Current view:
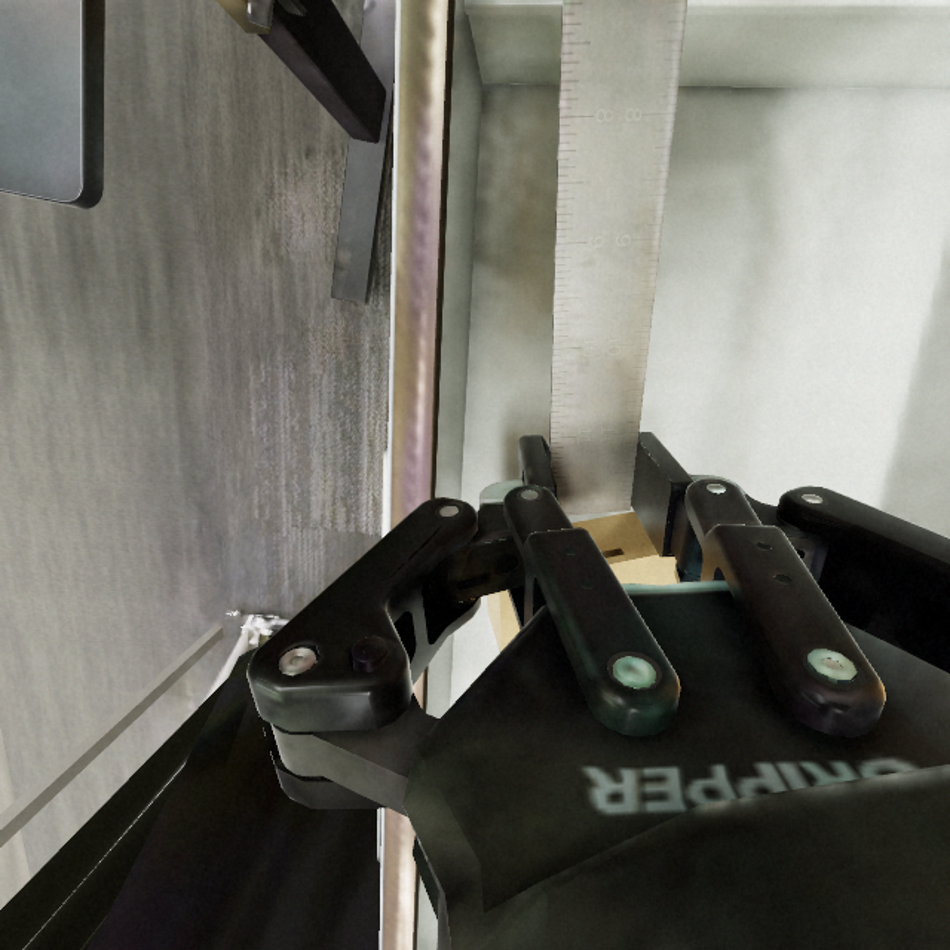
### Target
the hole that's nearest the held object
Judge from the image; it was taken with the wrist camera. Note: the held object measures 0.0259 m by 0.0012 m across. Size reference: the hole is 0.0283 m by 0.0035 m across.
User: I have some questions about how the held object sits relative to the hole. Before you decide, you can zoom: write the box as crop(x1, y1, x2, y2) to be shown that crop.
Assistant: crop(420, 220, 920, 720)
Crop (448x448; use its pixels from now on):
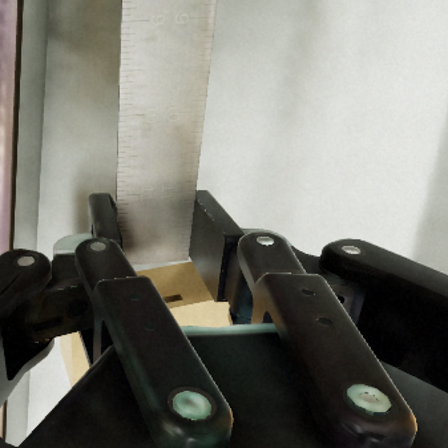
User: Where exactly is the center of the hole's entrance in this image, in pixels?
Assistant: (148, 303)
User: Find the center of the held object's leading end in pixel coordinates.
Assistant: (151, 262)
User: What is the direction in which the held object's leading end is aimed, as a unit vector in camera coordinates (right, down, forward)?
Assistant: [0.04, 0.89, 0.46]
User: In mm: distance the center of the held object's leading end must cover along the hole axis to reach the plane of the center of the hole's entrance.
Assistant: 29.7 mm
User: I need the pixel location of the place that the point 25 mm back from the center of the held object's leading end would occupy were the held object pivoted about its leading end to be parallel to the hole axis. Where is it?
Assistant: (156, 201)
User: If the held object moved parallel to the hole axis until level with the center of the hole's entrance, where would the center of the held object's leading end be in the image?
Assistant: (146, 323)
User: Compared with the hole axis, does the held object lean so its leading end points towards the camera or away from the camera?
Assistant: Towards
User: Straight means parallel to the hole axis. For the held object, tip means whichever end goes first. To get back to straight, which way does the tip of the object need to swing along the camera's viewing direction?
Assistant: Away from the camera
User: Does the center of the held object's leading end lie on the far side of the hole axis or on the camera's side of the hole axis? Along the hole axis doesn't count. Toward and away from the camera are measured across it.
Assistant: Camera's side
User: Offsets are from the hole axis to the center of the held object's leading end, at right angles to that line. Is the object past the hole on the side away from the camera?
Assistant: No
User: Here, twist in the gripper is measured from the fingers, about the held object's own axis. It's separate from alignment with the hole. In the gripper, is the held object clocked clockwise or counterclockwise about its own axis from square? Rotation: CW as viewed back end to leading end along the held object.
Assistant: Counterclockwise
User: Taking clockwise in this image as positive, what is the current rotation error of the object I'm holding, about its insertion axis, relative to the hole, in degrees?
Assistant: +6°
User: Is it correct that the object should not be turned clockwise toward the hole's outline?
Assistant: Yes
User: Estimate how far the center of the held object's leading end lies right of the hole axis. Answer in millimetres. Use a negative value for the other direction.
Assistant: -0.2
